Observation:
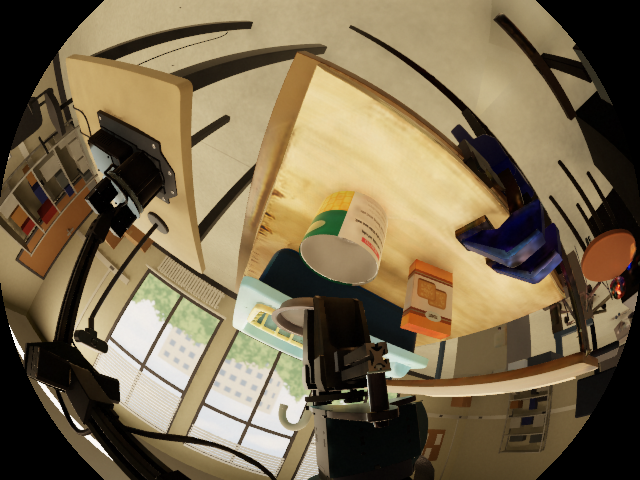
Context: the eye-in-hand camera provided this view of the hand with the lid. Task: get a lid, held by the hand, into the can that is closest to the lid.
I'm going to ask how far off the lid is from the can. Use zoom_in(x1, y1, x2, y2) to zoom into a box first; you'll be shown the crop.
zoom_in(280, 210, 440, 370)
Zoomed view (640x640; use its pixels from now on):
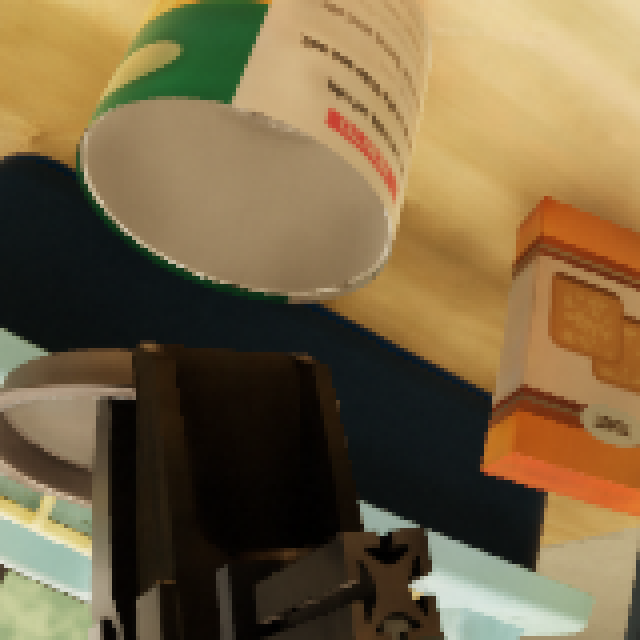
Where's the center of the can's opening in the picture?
(232, 205)
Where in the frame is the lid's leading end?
(158, 424)
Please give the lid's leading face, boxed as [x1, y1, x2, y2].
[0, 348, 319, 479]
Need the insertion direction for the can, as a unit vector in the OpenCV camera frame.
[0.33, -0.73, 0.59]
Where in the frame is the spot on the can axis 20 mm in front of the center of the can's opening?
(200, 290)
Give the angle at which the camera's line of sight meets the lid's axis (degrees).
67
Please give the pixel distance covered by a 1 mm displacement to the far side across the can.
2.7
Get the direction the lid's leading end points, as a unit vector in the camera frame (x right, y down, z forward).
[0.14, -0.73, 0.67]
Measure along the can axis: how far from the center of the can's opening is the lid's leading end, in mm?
45.6 mm
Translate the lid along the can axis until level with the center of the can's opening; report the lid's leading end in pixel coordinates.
(234, 221)
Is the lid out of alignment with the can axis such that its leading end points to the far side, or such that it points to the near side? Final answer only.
far side
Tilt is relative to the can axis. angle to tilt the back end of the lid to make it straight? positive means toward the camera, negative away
-5°
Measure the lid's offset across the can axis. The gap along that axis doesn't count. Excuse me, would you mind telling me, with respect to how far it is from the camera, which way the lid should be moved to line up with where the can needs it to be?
Nearer the camera
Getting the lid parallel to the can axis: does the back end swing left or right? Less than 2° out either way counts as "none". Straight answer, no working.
left
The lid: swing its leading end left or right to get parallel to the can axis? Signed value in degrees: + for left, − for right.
-11
